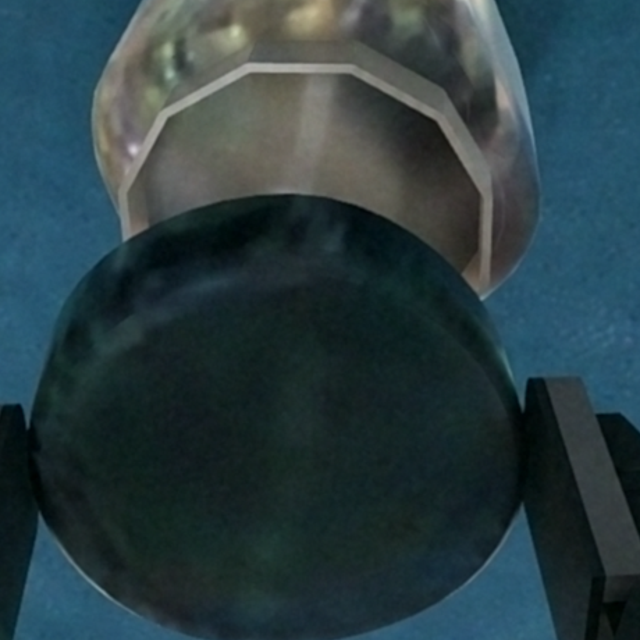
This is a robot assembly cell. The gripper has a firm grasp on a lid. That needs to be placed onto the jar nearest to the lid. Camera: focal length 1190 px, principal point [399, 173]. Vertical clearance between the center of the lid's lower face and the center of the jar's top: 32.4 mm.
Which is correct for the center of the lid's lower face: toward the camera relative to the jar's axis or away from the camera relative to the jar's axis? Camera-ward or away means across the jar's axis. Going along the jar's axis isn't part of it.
Away

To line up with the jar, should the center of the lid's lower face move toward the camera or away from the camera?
Toward

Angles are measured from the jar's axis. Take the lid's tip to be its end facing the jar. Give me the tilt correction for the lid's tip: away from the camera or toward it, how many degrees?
Away from the camera, 2°

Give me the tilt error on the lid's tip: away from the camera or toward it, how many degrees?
Toward the camera, 2°

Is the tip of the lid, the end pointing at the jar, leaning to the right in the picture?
No

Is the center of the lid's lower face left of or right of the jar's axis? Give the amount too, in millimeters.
Right, 1.9 mm

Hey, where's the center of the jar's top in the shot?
[305, 238]

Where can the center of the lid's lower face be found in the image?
[284, 403]

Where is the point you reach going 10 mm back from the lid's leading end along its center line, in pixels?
[285, 452]

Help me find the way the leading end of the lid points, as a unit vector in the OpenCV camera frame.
[-0.10, -0.48, 0.87]

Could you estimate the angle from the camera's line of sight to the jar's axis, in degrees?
29°

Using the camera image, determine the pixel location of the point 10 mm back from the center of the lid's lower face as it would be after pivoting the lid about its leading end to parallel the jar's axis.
[276, 448]

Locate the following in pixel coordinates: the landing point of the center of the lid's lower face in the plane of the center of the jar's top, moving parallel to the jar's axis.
[307, 286]
